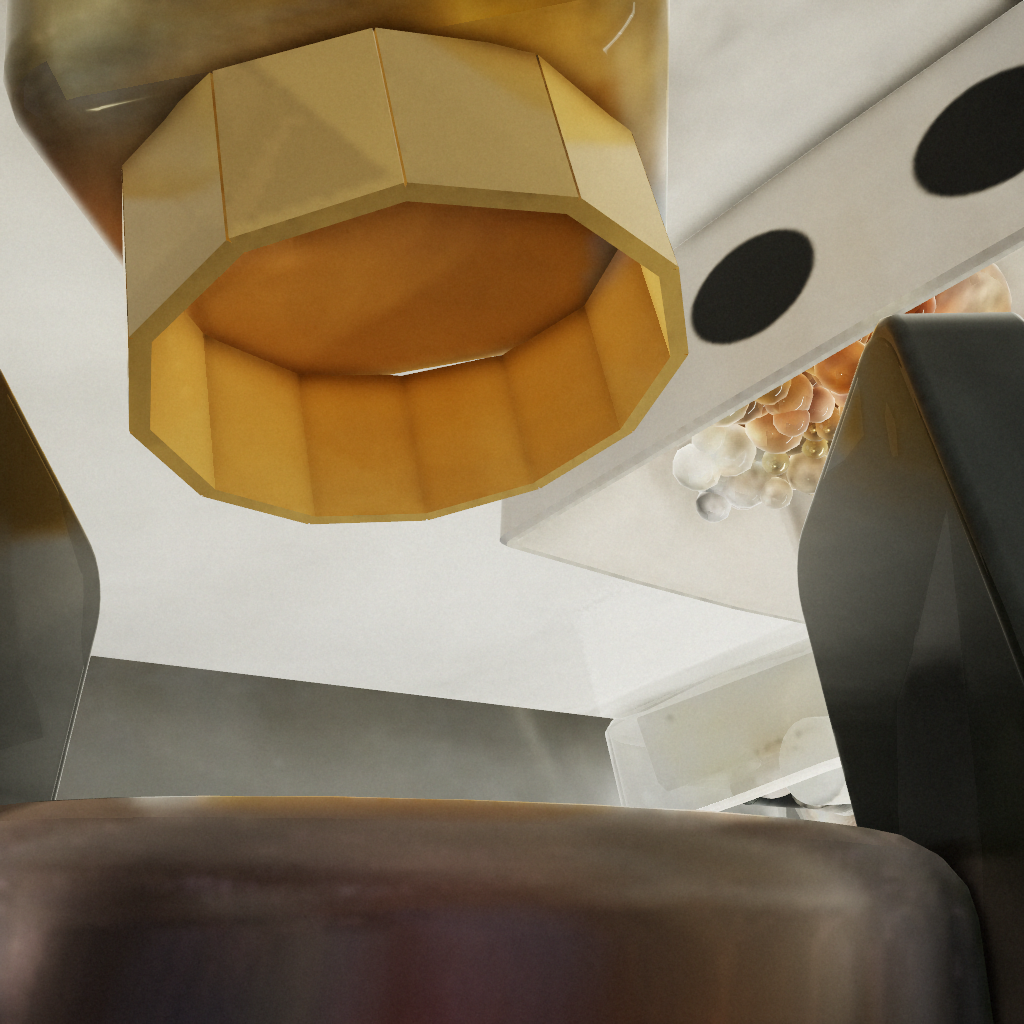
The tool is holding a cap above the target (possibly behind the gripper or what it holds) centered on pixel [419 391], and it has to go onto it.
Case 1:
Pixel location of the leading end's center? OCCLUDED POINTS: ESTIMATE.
(443, 834)
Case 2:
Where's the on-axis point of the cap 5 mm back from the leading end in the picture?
(438, 947)
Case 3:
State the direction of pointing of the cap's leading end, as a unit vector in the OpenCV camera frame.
[0.02, -0.93, 0.36]
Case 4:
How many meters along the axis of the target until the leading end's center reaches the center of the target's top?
0.031 m
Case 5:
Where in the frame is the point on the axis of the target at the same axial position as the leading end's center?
(506, 852)
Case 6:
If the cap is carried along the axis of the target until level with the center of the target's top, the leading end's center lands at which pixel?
(358, 316)
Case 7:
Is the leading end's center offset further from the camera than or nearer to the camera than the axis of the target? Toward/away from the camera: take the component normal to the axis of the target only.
Nearer
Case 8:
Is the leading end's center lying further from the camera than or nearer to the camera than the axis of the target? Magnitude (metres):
Nearer, 0.009 m
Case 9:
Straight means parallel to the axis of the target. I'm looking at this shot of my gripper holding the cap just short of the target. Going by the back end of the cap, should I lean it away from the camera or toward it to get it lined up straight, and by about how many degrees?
Toward the camera, 6°
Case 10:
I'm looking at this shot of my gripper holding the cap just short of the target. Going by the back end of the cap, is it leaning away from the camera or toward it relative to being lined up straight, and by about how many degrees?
Away from the camera, 6°
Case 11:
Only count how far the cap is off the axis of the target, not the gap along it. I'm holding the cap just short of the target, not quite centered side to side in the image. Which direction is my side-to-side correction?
Rightward.
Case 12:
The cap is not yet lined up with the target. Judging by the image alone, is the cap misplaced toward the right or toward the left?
Toward the left
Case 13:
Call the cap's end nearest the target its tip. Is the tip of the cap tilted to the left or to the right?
The tip is tilted to the right.
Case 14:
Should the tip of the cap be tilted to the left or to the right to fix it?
The tip should be tilted to the left.
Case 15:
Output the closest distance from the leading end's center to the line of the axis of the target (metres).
0.010 m
